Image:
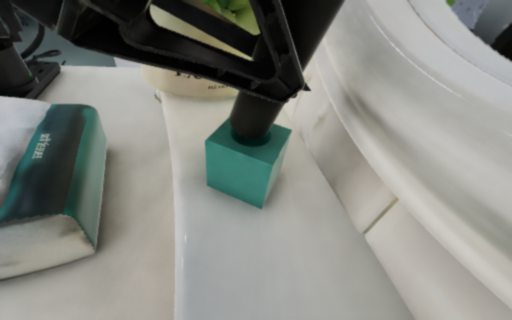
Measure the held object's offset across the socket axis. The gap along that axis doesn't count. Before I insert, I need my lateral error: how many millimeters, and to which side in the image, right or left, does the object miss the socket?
2 mm, left
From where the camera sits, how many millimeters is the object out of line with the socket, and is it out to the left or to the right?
2 mm, to the left
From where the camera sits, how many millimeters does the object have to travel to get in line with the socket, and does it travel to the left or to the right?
2 mm, to the right
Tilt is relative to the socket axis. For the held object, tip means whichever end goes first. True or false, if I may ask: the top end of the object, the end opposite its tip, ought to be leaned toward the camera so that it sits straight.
False
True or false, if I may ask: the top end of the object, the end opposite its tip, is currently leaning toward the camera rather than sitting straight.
True
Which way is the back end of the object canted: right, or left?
It's canted right.
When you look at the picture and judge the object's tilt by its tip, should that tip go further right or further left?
The tip should go further right.
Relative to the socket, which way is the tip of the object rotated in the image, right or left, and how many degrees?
Left, 15 degrees
